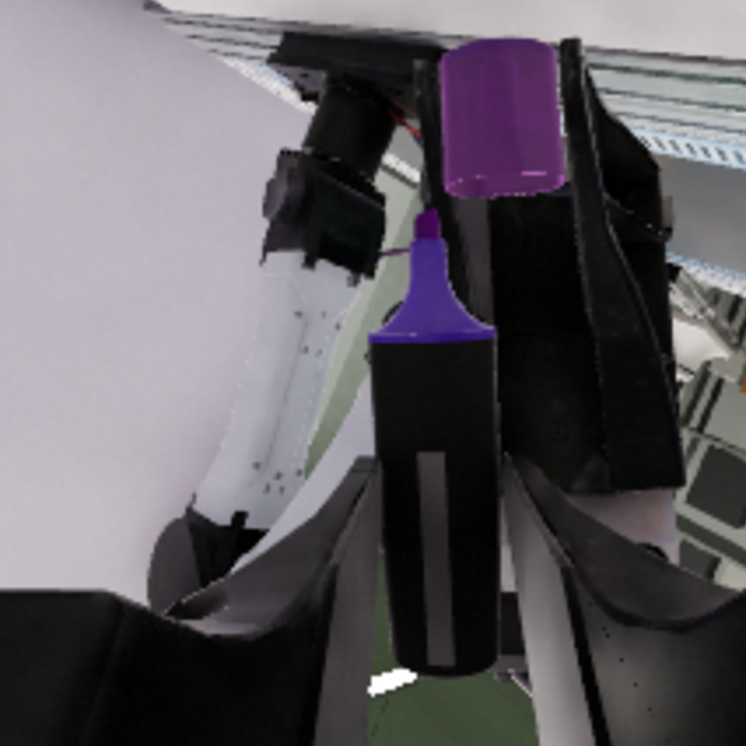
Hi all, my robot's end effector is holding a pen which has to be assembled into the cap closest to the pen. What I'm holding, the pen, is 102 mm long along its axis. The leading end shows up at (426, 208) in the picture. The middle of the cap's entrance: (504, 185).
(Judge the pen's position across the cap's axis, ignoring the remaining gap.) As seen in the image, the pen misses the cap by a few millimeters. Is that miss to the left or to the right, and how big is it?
To the left, 17.3 mm
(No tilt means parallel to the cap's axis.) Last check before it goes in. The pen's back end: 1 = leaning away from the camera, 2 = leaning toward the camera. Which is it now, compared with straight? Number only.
1
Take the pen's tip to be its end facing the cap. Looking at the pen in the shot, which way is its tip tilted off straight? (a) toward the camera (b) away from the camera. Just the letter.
a
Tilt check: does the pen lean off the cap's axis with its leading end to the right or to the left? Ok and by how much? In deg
1° right
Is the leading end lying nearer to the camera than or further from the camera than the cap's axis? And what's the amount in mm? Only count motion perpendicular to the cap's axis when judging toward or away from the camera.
Unclear from this view: probably between 15.0 mm nearer and 3.0 mm nearer. I'd look again from closer, or from another side.
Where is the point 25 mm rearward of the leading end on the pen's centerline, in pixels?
(431, 325)
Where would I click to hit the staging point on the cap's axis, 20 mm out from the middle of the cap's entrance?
(510, 274)
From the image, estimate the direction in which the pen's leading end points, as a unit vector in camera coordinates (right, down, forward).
[-0.04, -1.00, -0.08]
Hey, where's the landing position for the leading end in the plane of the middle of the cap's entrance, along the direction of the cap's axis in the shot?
(425, 180)
